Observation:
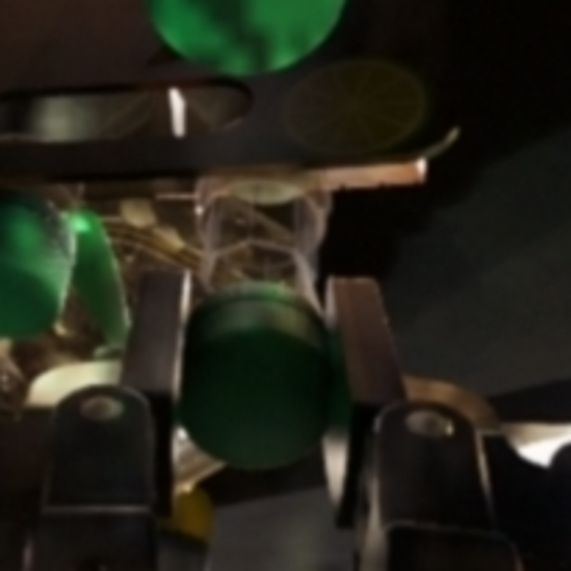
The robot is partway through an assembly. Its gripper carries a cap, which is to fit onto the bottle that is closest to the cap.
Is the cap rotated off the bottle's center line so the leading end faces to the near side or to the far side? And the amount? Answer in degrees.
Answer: 25.3° to the far side
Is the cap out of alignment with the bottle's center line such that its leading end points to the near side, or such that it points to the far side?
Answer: far side
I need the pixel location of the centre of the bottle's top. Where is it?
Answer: [256, 279]
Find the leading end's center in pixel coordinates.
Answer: [254, 348]
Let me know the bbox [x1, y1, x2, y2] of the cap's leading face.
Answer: [179, 280, 329, 411]
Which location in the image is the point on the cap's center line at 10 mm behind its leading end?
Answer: [254, 379]
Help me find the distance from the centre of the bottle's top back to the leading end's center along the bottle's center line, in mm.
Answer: 15.3
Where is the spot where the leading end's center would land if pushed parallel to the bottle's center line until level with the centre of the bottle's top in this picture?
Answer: [258, 279]
